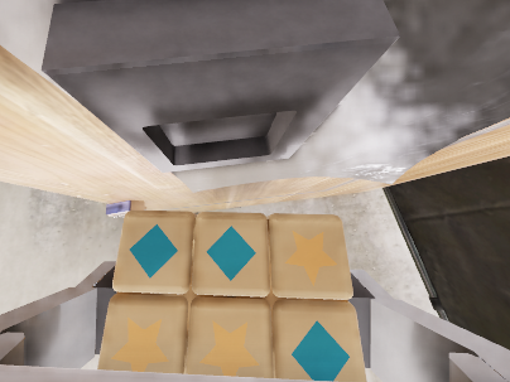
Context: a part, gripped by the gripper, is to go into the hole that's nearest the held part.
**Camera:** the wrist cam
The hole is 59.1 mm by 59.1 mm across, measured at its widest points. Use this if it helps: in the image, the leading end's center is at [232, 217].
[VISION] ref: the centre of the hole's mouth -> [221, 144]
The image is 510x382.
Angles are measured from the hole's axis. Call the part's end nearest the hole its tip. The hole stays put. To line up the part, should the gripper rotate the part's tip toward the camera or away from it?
Rotate the tip 2° toward the camera.

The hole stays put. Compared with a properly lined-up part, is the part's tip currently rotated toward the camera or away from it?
The tip is rotated 2° away from the camera.
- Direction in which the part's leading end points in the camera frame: [0.02, -0.93, 0.38]
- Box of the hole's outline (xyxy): [140, 109, 298, 166]

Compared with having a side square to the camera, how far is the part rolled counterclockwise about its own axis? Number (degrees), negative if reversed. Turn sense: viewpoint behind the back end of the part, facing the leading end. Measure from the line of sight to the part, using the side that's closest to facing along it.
0
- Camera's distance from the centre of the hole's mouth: 11.5 cm
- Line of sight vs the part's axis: 87°

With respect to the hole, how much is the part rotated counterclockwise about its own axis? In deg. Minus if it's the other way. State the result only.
1

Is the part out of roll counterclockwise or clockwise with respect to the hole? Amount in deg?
1° counterclockwise
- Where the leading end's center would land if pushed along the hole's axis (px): [221, 130]
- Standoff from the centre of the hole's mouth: 34.9 mm

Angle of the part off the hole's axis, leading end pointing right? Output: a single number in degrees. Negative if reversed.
8
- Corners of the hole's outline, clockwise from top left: [140, 126], [298, 109], [270, 155], [173, 166]

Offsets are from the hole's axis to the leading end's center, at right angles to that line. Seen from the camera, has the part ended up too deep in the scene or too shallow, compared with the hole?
Too shallow

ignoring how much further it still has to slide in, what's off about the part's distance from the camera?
it's too close
